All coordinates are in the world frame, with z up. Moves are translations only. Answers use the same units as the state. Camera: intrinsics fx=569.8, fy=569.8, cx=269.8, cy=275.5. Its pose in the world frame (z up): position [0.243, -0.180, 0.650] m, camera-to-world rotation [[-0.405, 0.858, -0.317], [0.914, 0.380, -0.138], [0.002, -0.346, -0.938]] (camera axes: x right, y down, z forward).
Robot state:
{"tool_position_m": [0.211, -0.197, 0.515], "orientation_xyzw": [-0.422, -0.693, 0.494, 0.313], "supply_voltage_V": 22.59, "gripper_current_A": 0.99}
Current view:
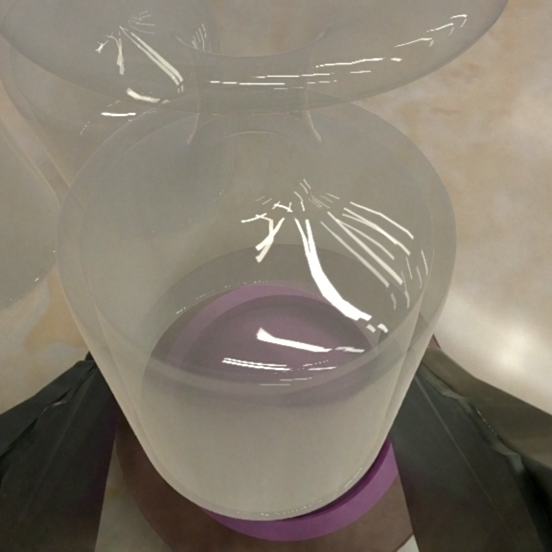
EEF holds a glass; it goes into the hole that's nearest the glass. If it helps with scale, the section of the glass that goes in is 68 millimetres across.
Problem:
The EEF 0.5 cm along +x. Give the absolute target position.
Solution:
[0.216, -0.197, 0.515]
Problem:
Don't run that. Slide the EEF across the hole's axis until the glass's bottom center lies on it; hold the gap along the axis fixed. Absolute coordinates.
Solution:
[0.209, -0.191, 0.515]
